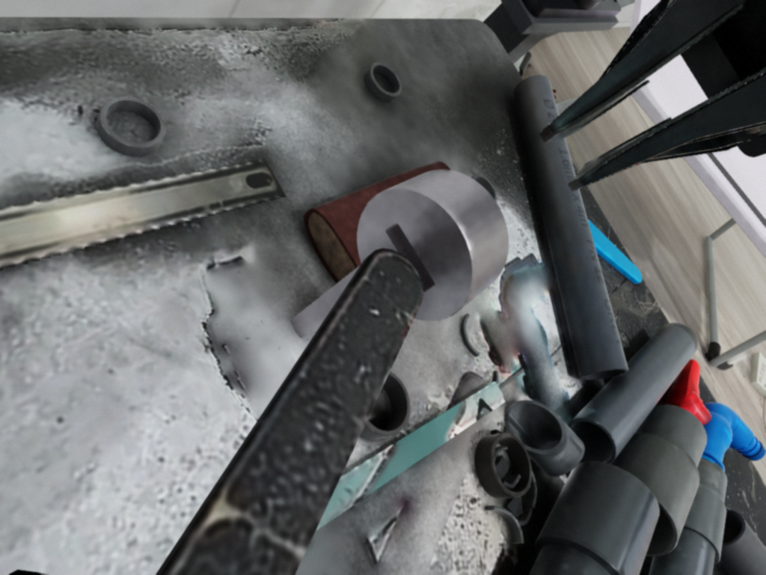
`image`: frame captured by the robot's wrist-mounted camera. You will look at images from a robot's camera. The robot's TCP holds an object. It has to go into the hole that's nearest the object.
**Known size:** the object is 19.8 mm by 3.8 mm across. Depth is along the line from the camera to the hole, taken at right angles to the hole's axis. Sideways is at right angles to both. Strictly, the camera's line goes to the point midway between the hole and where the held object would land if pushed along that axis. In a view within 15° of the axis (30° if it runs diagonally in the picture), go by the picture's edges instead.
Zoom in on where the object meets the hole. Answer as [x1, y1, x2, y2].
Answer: [210, 100, 550, 440]
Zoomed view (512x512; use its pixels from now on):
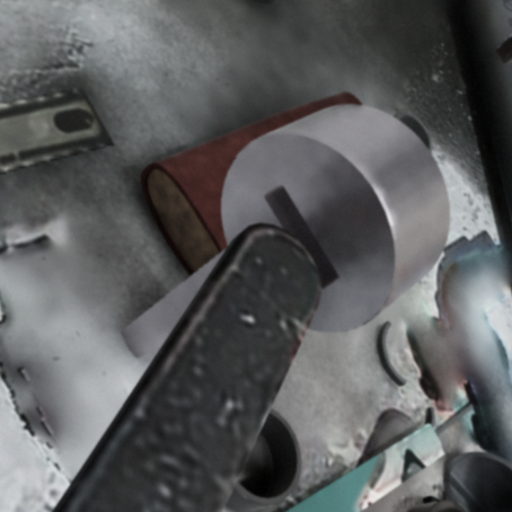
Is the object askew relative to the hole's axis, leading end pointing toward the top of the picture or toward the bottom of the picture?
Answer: Up
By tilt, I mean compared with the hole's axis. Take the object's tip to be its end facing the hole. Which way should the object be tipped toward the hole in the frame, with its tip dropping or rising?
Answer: dropping
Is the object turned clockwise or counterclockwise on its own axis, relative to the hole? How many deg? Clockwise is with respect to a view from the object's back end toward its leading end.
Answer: Counterclockwise, 3 degrees
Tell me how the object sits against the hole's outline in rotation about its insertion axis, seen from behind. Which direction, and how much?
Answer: Counterclockwise, 3 degrees
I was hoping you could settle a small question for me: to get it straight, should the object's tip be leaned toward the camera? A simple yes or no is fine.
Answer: Yes
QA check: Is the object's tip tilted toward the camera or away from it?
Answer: The tip is tilted 7° away from the camera.
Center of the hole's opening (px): (301, 237)
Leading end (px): (292, 243)
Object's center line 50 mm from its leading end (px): (184, 435)
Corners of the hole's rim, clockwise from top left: (263, 195), (281, 182), (341, 279), (321, 290)
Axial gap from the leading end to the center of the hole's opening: 3 mm
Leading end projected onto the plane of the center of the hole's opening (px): (301, 237)
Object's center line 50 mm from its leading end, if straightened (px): (95, 365)
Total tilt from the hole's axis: 19 degrees
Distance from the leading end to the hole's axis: 0 mm
